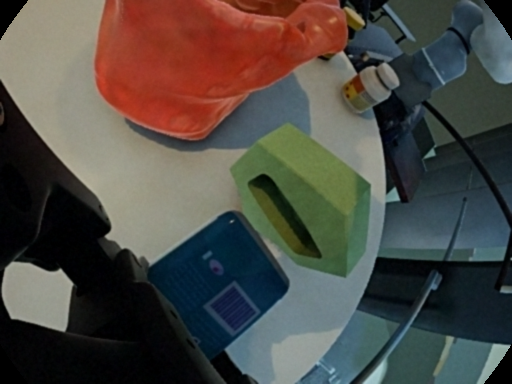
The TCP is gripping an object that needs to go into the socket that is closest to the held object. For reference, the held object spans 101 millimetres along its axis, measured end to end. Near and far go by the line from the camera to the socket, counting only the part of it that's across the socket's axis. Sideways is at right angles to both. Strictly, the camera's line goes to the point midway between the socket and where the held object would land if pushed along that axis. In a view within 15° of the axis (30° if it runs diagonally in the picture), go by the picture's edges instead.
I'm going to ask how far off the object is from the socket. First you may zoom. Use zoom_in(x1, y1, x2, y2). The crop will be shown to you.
zoom_in(160, 100, 430, 370)
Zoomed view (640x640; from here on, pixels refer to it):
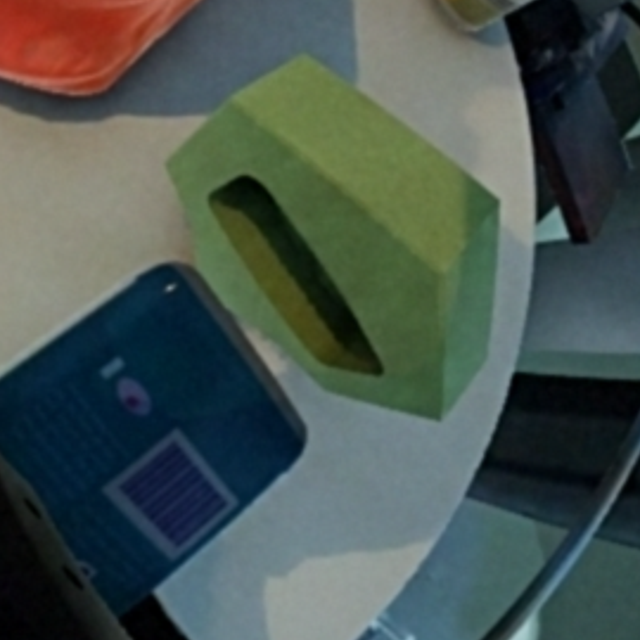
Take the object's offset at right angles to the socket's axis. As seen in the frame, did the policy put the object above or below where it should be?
Below
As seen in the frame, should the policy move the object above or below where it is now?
Above
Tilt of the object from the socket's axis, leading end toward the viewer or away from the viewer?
Away
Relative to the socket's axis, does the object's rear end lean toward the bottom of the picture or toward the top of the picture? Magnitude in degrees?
0°
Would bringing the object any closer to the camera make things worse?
Yes
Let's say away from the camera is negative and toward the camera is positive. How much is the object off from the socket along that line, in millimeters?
+3 mm
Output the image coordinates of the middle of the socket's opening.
x=291, y=284
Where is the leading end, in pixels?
x=231, y=350
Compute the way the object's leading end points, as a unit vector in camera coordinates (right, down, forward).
[0.72, -0.52, 0.46]
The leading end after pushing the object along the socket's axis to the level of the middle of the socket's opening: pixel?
x=301, y=288
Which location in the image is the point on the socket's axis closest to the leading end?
x=222, y=344
